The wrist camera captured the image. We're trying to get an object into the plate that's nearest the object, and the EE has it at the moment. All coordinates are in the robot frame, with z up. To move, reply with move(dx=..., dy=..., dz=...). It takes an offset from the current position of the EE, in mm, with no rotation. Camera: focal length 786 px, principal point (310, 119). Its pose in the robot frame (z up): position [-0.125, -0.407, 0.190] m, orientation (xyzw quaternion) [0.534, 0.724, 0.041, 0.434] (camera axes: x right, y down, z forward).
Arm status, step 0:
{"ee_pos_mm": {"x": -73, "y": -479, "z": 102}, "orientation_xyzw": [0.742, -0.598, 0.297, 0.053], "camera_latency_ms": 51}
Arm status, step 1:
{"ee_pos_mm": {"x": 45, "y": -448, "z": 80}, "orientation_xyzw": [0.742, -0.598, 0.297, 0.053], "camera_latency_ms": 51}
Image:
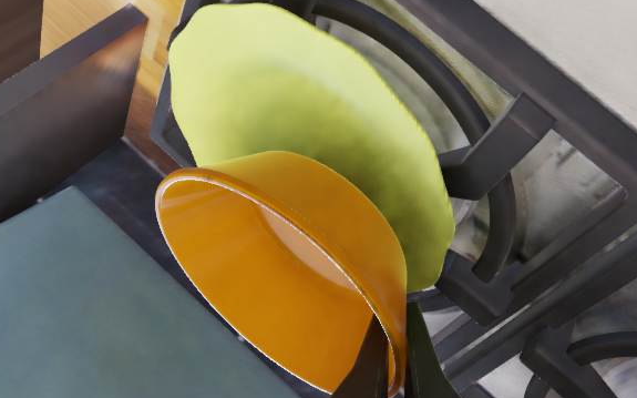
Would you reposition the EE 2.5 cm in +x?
move(dx=25, dy=0, dz=0)
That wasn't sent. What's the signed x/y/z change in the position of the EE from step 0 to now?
{"x": 118, "y": 31, "z": -22}
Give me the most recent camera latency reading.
51 ms
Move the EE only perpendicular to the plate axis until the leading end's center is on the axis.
move(dx=-8, dy=-17, dz=0)
